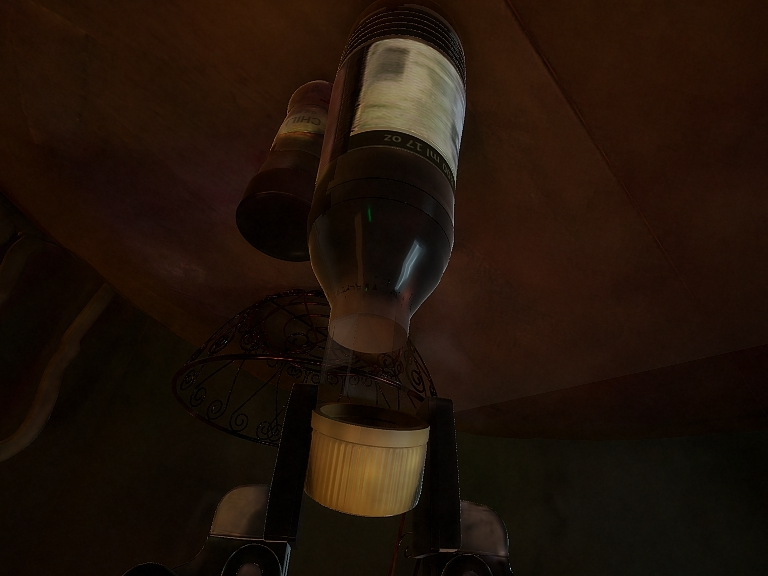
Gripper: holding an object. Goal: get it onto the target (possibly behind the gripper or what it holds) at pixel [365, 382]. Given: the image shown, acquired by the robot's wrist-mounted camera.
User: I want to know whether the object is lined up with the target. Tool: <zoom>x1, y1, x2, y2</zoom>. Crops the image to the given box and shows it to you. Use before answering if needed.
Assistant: <zoom>260, 330, 470, 540</zoom>
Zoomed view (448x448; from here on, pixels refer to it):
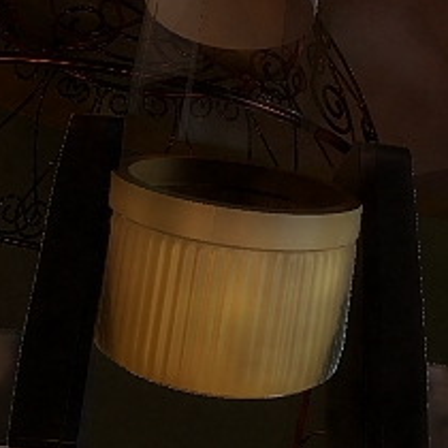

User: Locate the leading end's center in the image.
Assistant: [237, 180]

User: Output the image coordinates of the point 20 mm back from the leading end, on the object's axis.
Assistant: [215, 341]

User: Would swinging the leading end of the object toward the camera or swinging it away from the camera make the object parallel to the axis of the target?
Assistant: away

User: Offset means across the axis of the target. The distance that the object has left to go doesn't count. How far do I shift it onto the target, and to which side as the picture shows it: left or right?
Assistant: 2.6 mm to the left

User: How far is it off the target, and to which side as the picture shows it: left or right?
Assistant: 2.6 mm to the right

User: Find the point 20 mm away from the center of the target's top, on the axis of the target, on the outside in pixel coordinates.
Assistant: [206, 266]

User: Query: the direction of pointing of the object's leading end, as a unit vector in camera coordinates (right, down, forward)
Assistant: [0.14, -0.98, 0.14]

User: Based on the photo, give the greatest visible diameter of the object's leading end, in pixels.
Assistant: 253 px

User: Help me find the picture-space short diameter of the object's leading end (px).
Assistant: 49 px

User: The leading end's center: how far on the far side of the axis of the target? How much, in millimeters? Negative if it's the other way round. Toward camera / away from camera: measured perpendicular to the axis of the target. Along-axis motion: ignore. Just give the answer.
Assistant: 0.1

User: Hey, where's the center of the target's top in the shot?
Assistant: [225, 112]

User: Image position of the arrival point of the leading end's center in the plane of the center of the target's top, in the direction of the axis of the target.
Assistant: [243, 115]

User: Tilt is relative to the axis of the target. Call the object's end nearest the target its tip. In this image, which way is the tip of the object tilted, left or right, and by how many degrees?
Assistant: Right, 2 degrees

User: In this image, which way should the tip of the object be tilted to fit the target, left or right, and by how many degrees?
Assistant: Left, 2 degrees

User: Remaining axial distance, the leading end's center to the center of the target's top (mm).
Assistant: 9.1 mm

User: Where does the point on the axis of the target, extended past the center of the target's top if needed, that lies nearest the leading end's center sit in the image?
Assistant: [217, 178]
